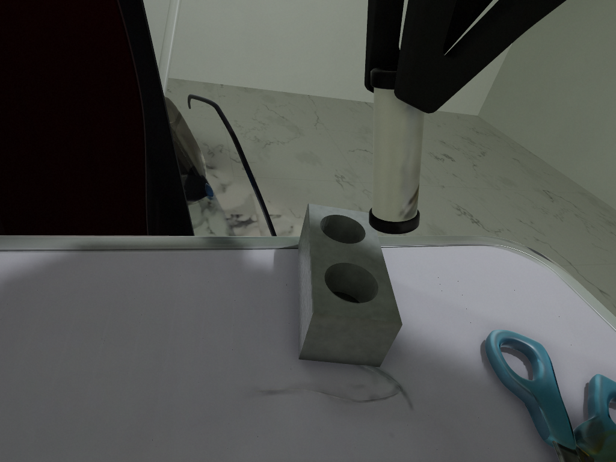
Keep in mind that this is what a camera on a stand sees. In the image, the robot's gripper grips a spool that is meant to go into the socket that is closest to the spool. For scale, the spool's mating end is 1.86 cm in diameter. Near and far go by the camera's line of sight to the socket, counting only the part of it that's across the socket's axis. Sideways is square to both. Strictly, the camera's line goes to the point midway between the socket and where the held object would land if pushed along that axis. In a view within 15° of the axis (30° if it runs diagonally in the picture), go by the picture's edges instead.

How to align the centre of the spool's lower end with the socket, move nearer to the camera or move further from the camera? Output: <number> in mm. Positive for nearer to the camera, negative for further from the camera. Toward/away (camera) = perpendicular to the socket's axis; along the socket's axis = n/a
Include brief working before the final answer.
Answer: Leading end at (393, 222), socket at (351, 281)
Gap along the axis ≈ 27.7 mm
Pushed straight in, it lands at (371, 275)
Its miss has a component of 13.5 px further from the camera
Scale that way ≈ 1.57 px/mm
Offset = 13.5 / 1.57 = 8.6 mm
=> 8.6
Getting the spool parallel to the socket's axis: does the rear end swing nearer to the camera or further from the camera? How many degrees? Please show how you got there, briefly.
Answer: If it were straight, the spool would be seen about 59° from end-on
It's seen about 62° from end-on
Its rear end leans 62 - 59 = 3° further from the camera, so its leading end points nearer to the camera
=> Nearer, 3°
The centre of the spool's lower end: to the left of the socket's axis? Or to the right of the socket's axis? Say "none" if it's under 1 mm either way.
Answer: Right
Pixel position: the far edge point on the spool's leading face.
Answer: (397, 212)
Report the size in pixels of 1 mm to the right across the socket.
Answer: 2.5
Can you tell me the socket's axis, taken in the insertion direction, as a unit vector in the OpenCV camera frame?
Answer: [-0.20, 0.78, 0.59]
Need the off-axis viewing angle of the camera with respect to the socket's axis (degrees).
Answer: 49°
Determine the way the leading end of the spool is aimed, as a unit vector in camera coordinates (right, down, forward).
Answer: [0.06, 0.87, 0.49]
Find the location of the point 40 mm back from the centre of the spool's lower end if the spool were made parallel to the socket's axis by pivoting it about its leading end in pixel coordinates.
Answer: (435, 121)
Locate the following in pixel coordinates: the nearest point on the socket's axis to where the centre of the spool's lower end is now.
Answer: (371, 227)
